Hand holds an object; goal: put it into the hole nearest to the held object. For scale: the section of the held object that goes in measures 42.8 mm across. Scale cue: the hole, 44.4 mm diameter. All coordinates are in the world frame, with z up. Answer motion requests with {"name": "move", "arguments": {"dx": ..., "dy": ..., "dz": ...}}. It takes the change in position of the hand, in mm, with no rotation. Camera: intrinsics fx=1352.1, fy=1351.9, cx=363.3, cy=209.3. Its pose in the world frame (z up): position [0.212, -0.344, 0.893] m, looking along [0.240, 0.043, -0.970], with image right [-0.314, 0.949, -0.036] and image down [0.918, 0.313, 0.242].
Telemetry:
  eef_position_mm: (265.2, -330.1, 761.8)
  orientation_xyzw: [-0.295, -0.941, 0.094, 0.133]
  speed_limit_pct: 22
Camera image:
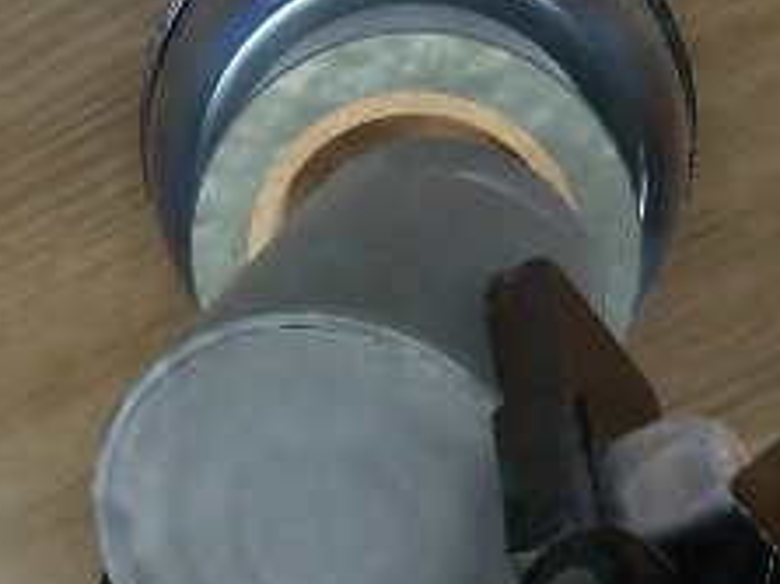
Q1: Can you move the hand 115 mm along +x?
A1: {"name": "move", "arguments": {"dx": 115.0, "dy": 0.0, "dz": 0.0}}
